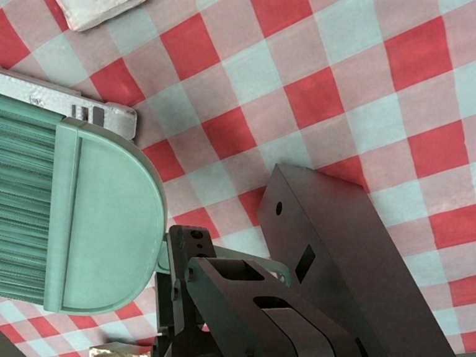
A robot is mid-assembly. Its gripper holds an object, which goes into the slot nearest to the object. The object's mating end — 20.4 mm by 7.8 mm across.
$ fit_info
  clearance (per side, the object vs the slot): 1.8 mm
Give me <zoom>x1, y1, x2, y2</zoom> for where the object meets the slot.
<zoom>230, 207, 380, 357</zoom>
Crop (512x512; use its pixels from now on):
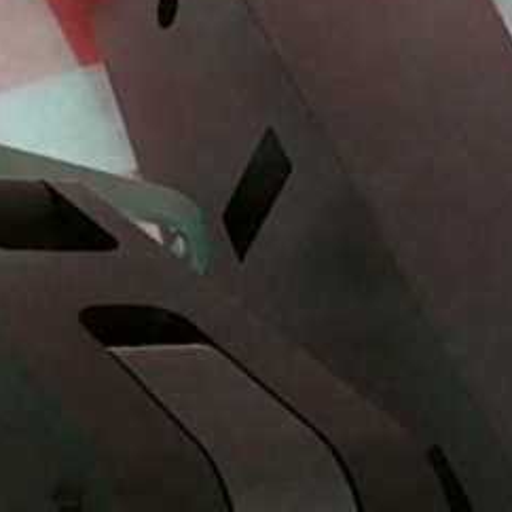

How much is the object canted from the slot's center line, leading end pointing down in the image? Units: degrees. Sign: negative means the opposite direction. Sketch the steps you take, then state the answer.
Leading end at (200,255)
10 mm back along its center line: (148,242)
If it were straight, that would be at (148,250)
The difference has a component of 7.2 px up in the image
At about 6.12 px/mm, that's 7.2 / 6.12 = 1.2 mm
Its back end leans asin(1.2 / 10) = 7° that way, so its leading end points down in the image
So: +7

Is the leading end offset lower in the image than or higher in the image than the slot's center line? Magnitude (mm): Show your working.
Leading end at (200,255), slot at (255,193)
Gap along the axis ≈ 10.3 mm
Pushed straight in, it lands at (253,260)
Its miss has a component of 66.8 px down in the image
Scale that way ≈ 5.85 px/mm
Offset = 66.8 / 5.85 = 11.4 mm
So: lower, 11.4 mm

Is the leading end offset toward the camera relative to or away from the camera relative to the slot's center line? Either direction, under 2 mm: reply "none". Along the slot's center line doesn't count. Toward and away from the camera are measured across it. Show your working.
Leading end at (200,255), slot at (255,193)
Gap along the axis ≈ 10.3 mm
Pushed straight in, it lands at (253,260)
Its miss has a component of 0.4 px toward the camera
Scale that way ≈ 2.88 px/mm
Offset = 0.4 / 2.88 = 0.1 mm
So: none

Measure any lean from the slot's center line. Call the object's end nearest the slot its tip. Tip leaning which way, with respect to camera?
Toward the camera.

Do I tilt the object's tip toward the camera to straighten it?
No.
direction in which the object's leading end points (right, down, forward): [0.94, 0.28, 0.18]
